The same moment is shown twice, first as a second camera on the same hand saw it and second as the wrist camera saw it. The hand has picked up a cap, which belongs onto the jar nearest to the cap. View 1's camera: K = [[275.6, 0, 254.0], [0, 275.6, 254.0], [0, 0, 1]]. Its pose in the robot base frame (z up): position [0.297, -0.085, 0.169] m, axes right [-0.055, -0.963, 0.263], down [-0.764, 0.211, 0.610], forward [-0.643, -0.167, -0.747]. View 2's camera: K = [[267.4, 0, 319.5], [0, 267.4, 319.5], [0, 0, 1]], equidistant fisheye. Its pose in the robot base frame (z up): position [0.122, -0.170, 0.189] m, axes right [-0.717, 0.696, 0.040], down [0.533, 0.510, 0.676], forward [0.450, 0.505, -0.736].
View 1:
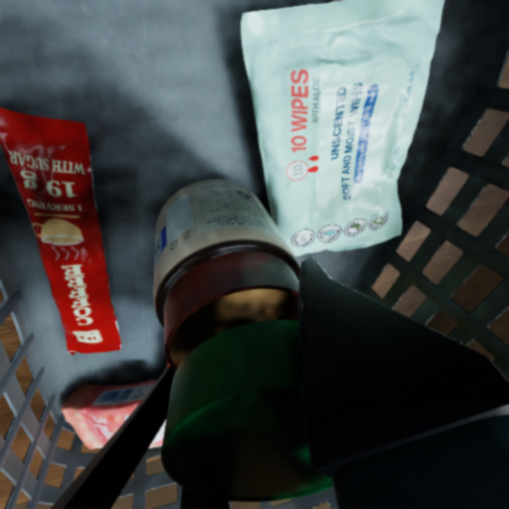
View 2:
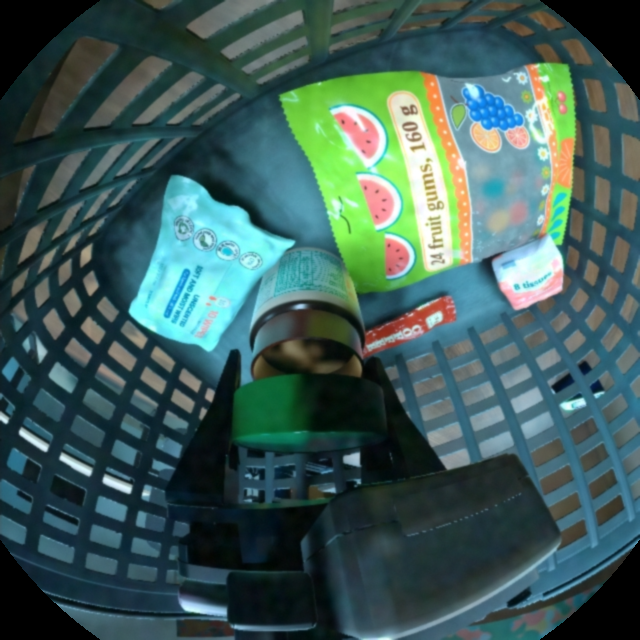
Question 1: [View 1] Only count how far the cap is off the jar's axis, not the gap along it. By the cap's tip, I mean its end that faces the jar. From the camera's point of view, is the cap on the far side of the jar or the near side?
The far side

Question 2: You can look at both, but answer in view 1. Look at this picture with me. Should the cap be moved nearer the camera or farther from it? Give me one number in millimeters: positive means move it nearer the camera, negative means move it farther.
+5.1 mm

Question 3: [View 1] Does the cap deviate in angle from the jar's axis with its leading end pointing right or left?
Right

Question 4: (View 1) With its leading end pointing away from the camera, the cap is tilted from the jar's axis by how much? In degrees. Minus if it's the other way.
10

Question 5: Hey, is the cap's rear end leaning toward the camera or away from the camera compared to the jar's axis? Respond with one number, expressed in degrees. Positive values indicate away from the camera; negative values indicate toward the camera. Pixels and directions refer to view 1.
-10

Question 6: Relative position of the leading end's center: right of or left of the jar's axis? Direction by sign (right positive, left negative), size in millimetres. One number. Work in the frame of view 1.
3.8

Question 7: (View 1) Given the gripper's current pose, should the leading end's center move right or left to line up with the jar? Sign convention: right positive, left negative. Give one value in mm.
-3.8

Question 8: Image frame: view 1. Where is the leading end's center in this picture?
[270, 389]

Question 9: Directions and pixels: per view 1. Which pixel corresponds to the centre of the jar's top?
[244, 340]

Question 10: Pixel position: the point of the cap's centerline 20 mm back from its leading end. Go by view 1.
[279, 454]

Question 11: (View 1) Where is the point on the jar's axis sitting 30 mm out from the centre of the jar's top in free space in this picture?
[267, 422]

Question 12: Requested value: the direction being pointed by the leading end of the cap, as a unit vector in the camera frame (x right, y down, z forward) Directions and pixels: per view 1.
[-0.08, -0.51, 0.85]

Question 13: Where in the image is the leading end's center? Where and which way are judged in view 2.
[308, 401]

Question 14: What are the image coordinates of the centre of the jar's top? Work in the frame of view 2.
[307, 376]

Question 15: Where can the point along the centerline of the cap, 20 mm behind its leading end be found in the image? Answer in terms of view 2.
[310, 444]

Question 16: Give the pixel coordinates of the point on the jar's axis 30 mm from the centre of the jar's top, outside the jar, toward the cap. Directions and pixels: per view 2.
[308, 429]

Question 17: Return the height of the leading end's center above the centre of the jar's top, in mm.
18.8 mm

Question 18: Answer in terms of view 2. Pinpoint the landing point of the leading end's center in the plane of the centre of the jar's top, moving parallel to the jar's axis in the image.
[308, 368]

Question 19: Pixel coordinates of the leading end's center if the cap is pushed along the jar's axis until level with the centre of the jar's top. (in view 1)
[255, 344]

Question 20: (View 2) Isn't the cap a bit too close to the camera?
Yes
